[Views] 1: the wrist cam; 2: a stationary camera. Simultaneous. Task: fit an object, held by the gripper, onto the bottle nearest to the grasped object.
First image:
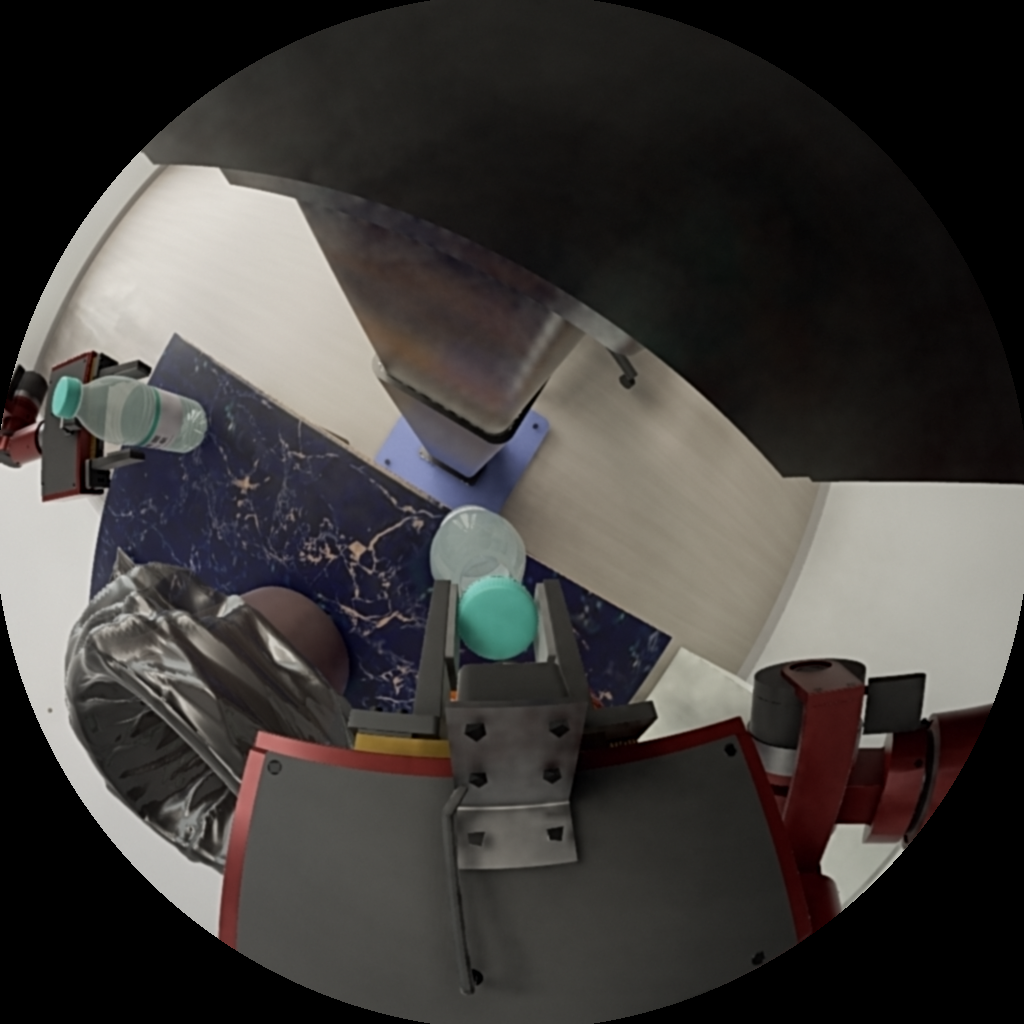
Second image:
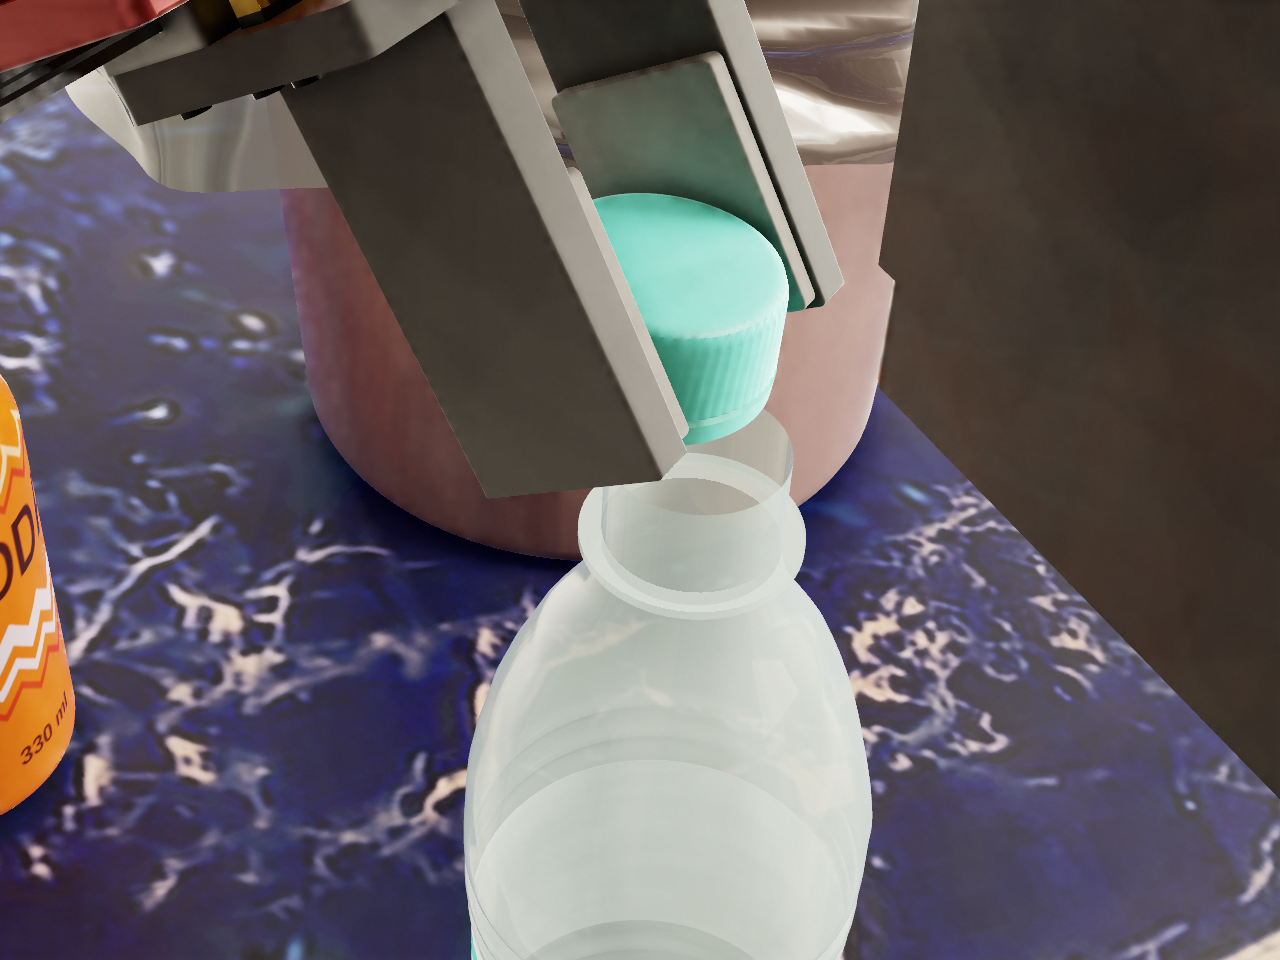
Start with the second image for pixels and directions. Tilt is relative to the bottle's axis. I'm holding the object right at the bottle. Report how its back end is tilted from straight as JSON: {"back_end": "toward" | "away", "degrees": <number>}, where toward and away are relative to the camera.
{"back_end": "away", "degrees": 2}
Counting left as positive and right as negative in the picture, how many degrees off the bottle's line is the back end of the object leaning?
-5°
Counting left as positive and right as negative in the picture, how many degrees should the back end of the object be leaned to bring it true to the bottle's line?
5°
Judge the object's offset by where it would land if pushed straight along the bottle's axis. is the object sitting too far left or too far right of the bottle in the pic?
too far left
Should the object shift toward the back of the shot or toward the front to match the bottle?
Toward the front
